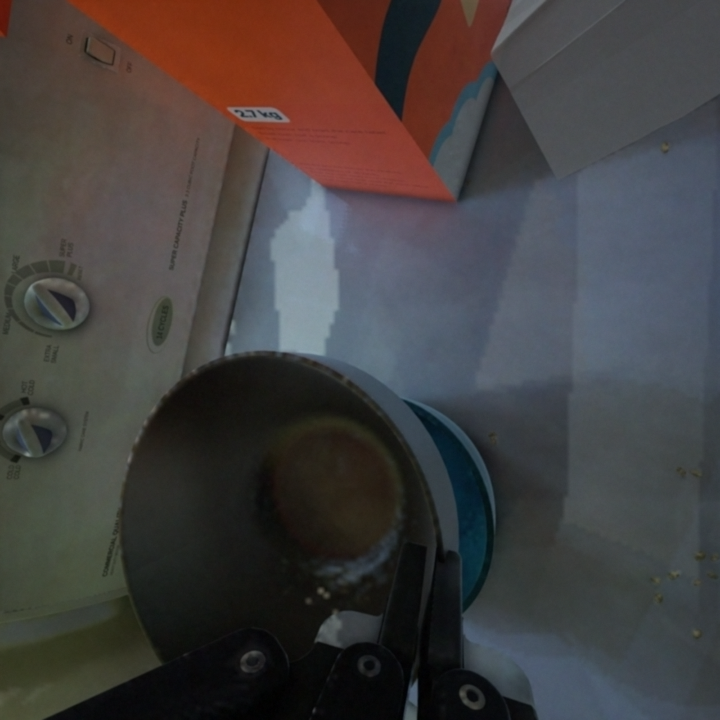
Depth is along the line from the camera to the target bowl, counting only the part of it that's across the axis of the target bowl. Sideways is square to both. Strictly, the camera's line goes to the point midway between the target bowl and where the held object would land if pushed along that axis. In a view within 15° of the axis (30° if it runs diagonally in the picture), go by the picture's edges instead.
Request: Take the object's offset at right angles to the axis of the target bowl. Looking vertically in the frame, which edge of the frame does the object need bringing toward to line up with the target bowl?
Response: The bottom edge
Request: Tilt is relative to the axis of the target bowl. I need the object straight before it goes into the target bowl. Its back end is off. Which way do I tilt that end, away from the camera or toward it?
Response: Away from the camera.
